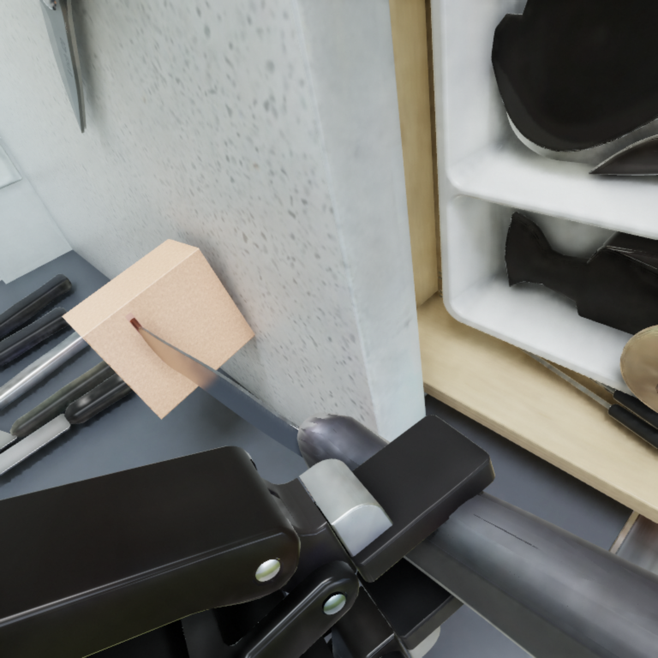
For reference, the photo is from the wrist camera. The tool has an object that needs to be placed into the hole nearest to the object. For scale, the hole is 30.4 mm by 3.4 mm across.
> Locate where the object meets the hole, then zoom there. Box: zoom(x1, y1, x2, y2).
zoom(110, 270, 270, 430)
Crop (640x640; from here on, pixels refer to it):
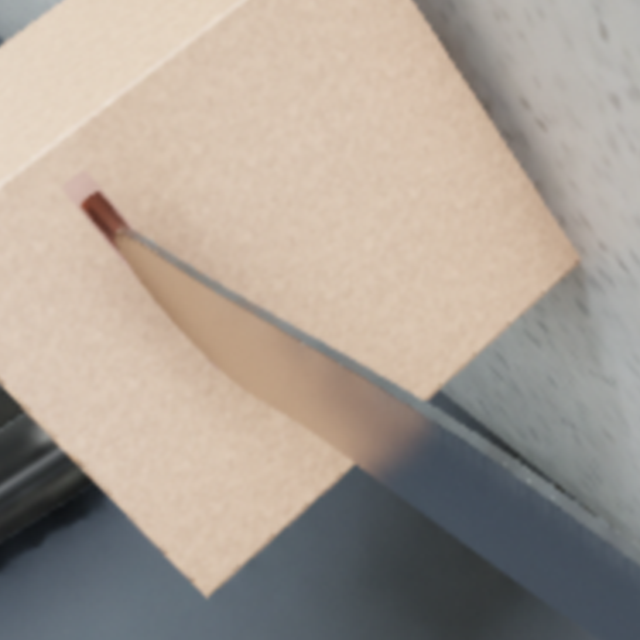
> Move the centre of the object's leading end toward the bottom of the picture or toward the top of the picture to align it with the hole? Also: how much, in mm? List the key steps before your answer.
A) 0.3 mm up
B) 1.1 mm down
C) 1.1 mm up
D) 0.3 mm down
Leading end at [147, 284], hole at [153, 274]
Gap along the axis ≈ 0.3 mm
Pushed straight in, it lands at [146, 283]
Its miss has a component of 7.1 px toward the bottom of the picture
Scale that way ≈ 6.58 px/mm
Offset = 7.1 / 6.58 = 1.1 mm
So: C
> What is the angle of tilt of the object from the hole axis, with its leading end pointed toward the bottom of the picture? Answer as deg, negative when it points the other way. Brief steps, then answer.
Leading end at [147, 284]
50 mm back along its center line: [285, 372]
If it were straight, that would be at [296, 397]
The difference has a component of 26.6 px toward the top of the picture
At about 7.45 px/mm, that's 26.6 / 7.45 = 3.6 mm
Its rear end leans asin(3.6 / 50) = 4° that way, so its leading end points toward the bottom of the picture
So: 4
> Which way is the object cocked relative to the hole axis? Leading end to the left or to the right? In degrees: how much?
1 deg right
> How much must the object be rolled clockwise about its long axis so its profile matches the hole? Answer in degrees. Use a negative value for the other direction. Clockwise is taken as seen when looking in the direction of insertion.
-3
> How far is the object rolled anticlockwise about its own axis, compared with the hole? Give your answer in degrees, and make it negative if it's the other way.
-3
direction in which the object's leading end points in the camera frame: [-0.63, -0.20, 0.75]
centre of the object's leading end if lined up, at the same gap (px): [154, 275]
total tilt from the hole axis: 4 deg
